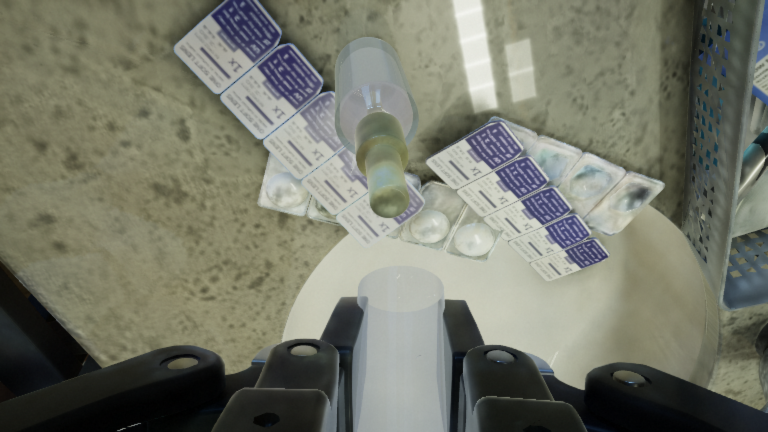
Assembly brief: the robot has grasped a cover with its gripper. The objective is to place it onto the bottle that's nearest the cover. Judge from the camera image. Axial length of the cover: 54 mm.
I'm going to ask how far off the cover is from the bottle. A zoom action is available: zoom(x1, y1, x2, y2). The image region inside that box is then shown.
zoom(160, 32, 560, 432)
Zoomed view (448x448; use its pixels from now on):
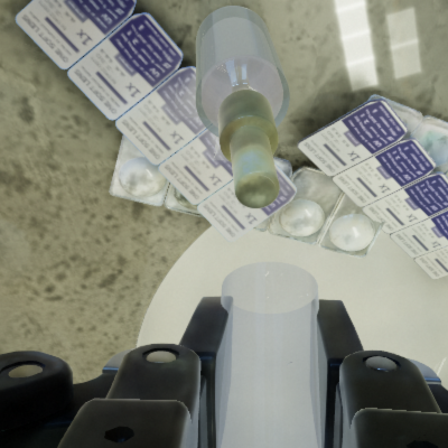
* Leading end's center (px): [269, 289]
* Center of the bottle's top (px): [257, 191]
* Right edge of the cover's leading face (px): [318, 287]
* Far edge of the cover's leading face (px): [275, 313]
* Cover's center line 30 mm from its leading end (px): [269, 426]
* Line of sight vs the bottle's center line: 32°
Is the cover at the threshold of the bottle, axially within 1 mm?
No
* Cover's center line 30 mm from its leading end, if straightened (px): [286, 403]
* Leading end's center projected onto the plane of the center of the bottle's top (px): [257, 207]
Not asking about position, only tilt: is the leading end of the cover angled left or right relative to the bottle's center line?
Right
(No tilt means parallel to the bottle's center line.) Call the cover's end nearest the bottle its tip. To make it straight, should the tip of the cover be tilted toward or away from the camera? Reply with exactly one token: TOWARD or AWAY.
AWAY
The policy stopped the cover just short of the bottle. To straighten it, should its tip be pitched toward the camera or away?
Its tip should be pitched away from the camera.
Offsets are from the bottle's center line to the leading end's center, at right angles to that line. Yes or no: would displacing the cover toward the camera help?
Yes
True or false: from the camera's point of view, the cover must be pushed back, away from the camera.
False
